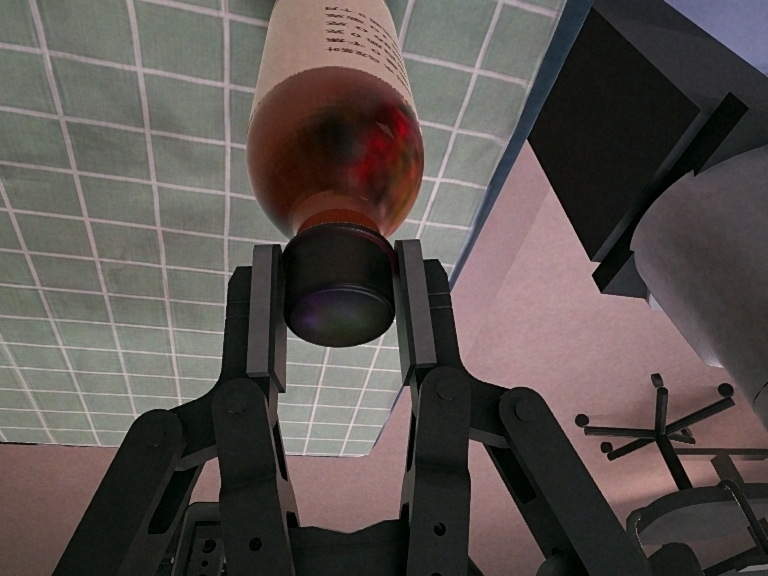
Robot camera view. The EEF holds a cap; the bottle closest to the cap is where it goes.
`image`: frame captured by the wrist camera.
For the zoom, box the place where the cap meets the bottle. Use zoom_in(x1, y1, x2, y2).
zoom_in(240, 170, 430, 360)
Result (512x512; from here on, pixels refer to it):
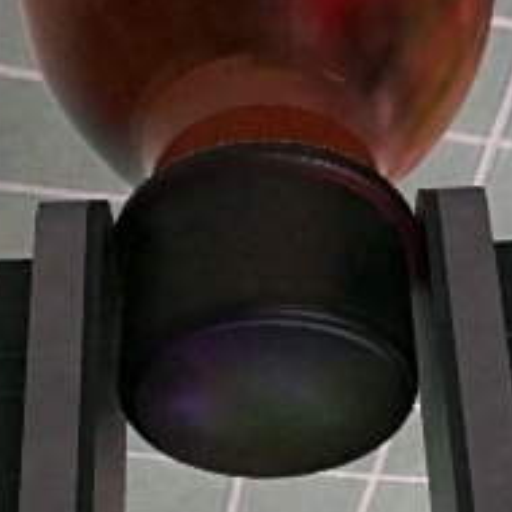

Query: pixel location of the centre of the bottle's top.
(266, 196)

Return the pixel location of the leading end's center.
(268, 249)

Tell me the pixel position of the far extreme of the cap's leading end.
(270, 342)

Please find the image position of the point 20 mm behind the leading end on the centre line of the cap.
(269, 398)

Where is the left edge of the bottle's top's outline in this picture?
(148, 198)

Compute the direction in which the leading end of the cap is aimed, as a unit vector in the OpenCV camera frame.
[-0.06, -0.78, 0.62]

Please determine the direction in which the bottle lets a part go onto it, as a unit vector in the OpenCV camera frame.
[-0.08, -0.73, 0.68]

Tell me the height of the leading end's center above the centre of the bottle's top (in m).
0.008 m

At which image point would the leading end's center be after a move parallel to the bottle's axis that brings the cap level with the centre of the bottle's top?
(266, 199)

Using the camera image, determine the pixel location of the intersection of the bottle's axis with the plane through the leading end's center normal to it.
(268, 246)

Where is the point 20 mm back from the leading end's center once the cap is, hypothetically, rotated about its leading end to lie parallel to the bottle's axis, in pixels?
(272, 388)

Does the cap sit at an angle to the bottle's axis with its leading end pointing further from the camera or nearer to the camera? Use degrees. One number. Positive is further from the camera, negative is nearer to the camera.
-4

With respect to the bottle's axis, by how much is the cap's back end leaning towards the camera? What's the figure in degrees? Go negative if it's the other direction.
-4
